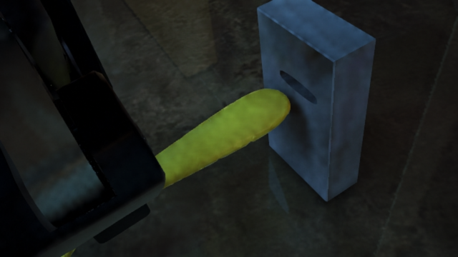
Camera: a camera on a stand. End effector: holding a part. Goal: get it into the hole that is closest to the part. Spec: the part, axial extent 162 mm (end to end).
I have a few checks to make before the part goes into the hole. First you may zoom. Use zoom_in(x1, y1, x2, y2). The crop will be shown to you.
zoom_in(150, 20, 360, 230)
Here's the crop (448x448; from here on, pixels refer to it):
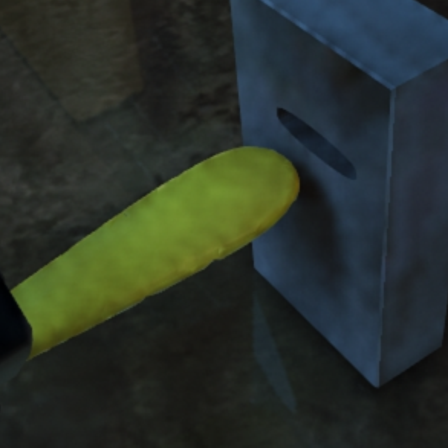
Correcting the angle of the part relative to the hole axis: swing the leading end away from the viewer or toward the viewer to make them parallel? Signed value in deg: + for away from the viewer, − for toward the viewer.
6.3
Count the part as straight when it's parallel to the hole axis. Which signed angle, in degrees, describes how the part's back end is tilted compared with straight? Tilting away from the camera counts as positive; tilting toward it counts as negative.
+6.3°
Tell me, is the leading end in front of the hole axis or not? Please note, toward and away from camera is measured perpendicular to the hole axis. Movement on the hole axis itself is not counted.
No
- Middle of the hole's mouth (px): (315, 142)
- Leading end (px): (288, 160)
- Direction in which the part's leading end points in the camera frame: [0.83, -0.53, 0.19]
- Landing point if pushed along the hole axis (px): (297, 155)
